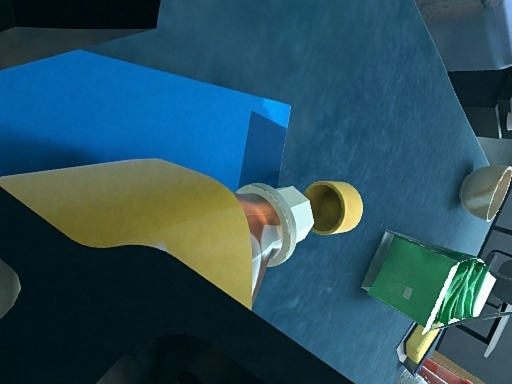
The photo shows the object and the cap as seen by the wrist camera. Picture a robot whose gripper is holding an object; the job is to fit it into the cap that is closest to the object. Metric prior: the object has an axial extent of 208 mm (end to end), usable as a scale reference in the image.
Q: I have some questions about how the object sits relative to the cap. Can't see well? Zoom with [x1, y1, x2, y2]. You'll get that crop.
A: [90, 74, 400, 384]
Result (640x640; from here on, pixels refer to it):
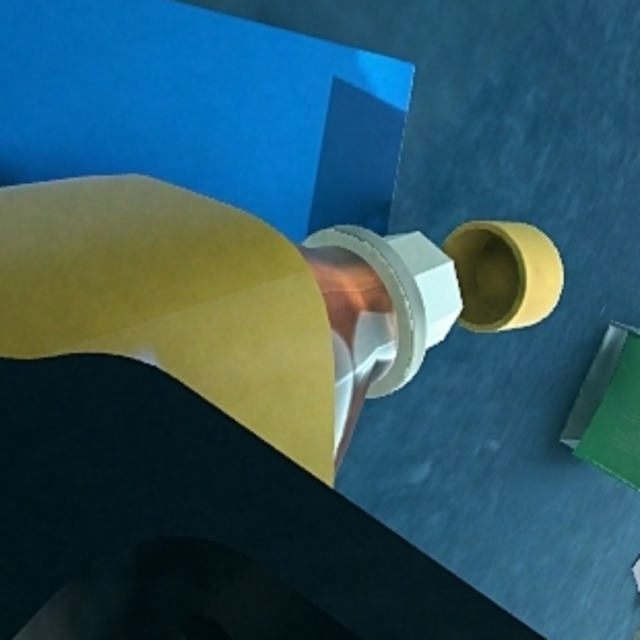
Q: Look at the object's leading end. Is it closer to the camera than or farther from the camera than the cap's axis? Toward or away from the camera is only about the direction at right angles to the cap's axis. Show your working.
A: Leading end at (413,286), cap at (477,276)
Gap along the axis ≈ 37.0 mm
Pushed straight in, it lands at (515,279)
Its miss has a component of 37.6 px closer to the camera
Scale that way ≈ 3.22 px/mm
Offset = 37.6 / 3.22 = 11.7 mm
So: Closer
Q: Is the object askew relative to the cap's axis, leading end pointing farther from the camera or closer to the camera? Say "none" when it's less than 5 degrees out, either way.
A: none
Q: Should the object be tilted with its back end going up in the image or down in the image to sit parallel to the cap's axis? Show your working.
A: Leading end at (413,286)
50 mm back along its center line: (207,375)
If it were straight, that would be at (188,303)
The difference has a component of 72.7 px down in the image
At about 6.59 px/mm, that's 72.7 / 6.59 = 11.0 mm
Its back end leans asin(11.0 / 50) = 13° that way, so its leading end points up in the image
So: Up
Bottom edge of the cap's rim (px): (481,325)
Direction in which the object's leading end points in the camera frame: [0.71, -0.22, 0.67]
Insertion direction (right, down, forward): [0.78, 0.00, 0.63]
